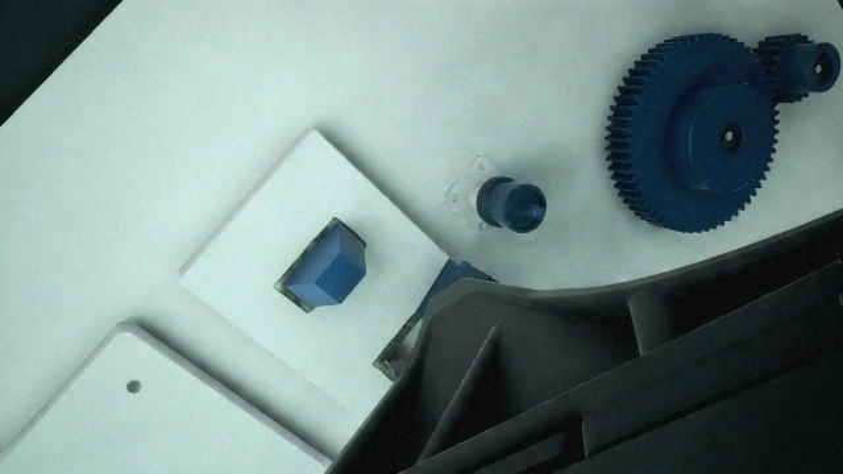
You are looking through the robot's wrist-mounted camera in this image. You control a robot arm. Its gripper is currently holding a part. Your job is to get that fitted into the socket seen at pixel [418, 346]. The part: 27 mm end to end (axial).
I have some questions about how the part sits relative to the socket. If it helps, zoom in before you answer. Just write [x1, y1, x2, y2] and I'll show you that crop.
[270, 190, 550, 470]
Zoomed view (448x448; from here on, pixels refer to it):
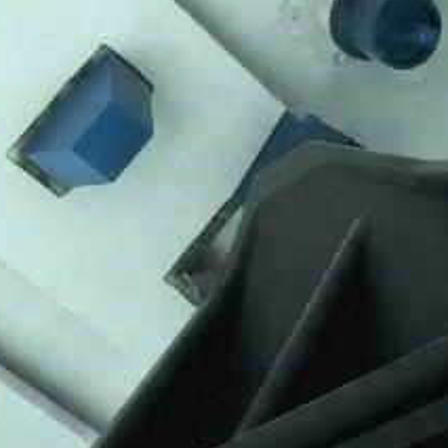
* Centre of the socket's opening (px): (236, 250)
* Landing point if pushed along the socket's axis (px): (271, 160)
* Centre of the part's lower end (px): (278, 164)
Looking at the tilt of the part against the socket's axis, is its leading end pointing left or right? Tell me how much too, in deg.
Right, 3°
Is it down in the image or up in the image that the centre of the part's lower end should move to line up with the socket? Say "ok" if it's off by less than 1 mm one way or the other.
Down
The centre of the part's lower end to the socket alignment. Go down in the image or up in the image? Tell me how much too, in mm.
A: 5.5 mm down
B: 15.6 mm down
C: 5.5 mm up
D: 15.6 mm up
B
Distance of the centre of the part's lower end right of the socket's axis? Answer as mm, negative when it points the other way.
6.6
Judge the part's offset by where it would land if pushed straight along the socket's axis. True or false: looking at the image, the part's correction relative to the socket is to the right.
False
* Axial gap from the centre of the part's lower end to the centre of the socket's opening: 3.0 mm
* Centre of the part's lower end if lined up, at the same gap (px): (243, 256)
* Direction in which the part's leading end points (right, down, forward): [-0.33, -0.22, 0.92]
